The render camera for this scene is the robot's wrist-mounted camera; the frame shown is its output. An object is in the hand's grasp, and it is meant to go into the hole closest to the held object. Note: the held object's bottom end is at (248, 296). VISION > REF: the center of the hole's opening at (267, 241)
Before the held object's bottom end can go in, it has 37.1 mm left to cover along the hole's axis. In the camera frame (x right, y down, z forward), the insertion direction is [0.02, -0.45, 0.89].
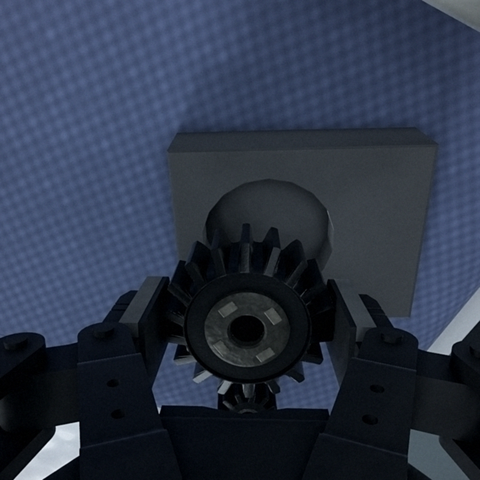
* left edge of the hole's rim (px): (202, 243)
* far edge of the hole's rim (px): (269, 296)
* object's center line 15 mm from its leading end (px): (247, 318)
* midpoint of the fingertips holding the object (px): (247, 309)
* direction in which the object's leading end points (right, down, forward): [0.03, -0.34, 0.94]
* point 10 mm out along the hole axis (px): (268, 253)
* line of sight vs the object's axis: 27 degrees
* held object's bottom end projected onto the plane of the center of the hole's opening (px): (248, 245)
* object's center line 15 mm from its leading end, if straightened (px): (247, 323)
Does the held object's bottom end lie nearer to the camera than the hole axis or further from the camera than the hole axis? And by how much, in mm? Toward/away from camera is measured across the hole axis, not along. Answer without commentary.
2 mm further
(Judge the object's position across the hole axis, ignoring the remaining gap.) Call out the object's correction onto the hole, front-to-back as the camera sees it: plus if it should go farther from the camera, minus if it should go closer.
-2 mm
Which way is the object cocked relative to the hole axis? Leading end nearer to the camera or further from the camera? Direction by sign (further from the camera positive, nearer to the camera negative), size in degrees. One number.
7
